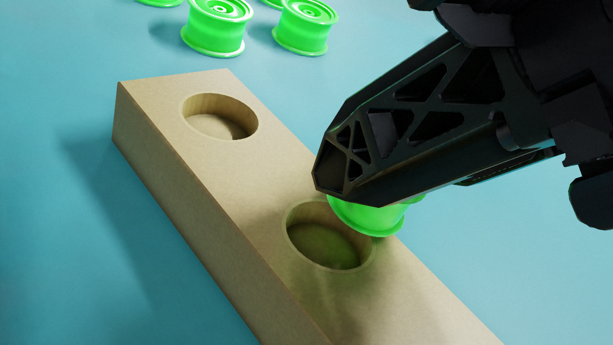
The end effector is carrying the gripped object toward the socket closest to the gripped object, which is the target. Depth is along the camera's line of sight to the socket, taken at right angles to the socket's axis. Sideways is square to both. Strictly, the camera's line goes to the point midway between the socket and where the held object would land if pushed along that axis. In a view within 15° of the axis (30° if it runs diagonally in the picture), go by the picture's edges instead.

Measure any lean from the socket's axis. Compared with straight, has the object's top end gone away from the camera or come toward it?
Toward

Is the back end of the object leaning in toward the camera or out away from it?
toward

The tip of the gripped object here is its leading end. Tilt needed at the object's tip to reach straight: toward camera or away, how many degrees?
Toward, 2°

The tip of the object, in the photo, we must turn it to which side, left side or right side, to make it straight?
right

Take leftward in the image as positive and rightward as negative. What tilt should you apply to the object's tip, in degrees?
-4°

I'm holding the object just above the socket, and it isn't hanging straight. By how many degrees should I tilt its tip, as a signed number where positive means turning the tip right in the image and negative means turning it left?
4°

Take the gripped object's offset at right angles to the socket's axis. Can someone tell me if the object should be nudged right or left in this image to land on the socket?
It should be nudged left.

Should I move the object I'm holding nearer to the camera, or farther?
I should move it nearer.

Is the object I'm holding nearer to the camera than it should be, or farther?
It's farther than it should be.
